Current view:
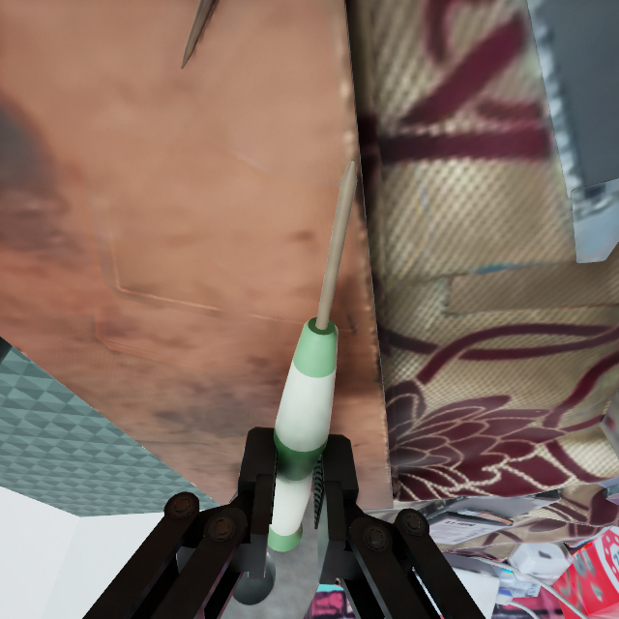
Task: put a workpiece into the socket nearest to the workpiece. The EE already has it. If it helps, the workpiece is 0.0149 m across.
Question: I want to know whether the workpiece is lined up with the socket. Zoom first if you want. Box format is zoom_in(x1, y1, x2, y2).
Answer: zoom_in(140, 389, 370, 619)
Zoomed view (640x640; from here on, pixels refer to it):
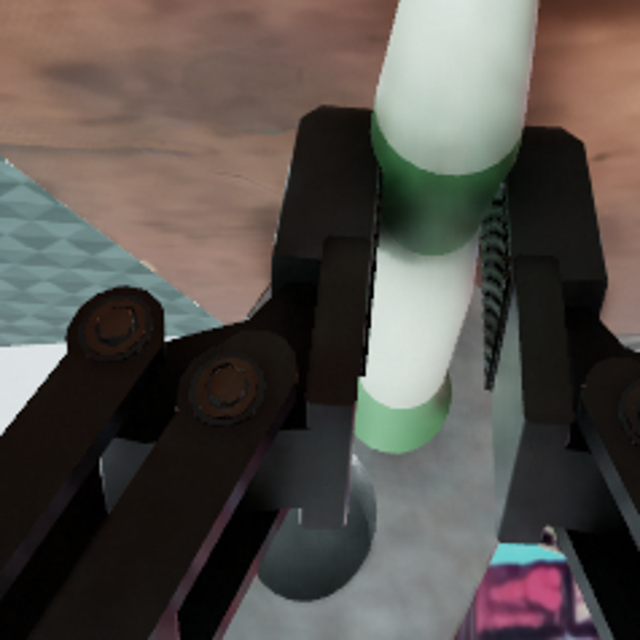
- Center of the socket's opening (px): [310, 517]
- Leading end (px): [395, 395]
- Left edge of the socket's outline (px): [242, 516]
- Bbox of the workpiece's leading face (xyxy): [340, 339, 448, 457]
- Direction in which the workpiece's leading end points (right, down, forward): [-0.12, 0.77, 0.62]
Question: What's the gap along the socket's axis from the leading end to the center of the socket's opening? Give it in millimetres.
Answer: Can't tell exactly when looking along the axis: roughly 16 to 35 mm. A look from the side would settle it.
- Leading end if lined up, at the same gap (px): [307, 491]
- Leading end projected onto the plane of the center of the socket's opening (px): [388, 429]
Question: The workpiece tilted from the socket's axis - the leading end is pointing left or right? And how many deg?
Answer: Left, 1°
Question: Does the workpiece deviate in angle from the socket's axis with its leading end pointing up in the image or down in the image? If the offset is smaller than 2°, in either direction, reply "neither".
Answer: Down
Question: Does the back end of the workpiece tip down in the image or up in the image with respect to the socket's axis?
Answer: Up
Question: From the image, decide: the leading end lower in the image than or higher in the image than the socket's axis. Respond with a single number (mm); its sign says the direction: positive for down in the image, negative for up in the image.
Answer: -11
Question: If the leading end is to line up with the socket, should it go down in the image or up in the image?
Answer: Down
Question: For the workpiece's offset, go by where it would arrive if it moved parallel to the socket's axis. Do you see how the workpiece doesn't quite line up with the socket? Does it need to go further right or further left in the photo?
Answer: It needs to go further left.
